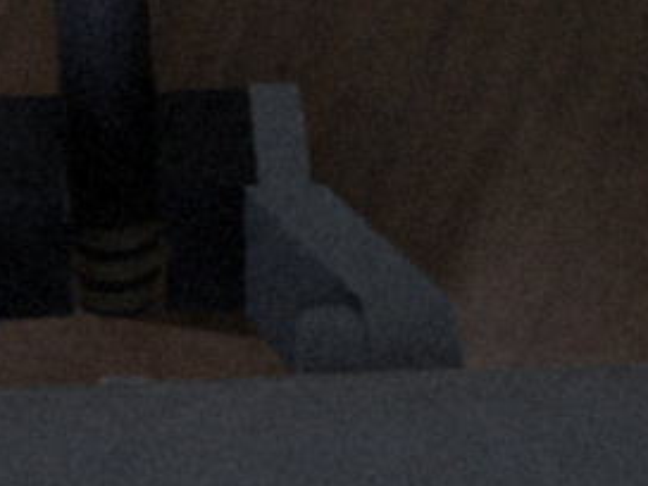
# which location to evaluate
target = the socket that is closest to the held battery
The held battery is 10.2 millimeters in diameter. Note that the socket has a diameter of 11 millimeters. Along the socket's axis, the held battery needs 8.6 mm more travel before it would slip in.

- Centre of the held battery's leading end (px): (119, 299)
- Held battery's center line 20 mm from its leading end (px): (110, 146)
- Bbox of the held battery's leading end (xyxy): [73, 272, 165, 327]
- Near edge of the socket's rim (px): (120, 430)
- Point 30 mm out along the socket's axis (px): (62, 158)
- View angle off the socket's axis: 58°
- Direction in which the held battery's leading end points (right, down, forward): [0.04, 0.87, 0.50]
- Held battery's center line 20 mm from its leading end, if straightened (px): (85, 137)
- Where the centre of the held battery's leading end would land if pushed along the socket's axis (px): (133, 365)
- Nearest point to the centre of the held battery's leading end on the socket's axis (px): (100, 335)
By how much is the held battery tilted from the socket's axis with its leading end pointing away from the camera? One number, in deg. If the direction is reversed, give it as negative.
+8
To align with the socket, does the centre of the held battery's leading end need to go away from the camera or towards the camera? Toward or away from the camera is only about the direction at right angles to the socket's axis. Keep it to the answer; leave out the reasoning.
Towards
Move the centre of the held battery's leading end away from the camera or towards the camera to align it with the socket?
Towards
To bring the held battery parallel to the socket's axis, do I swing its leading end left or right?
Right
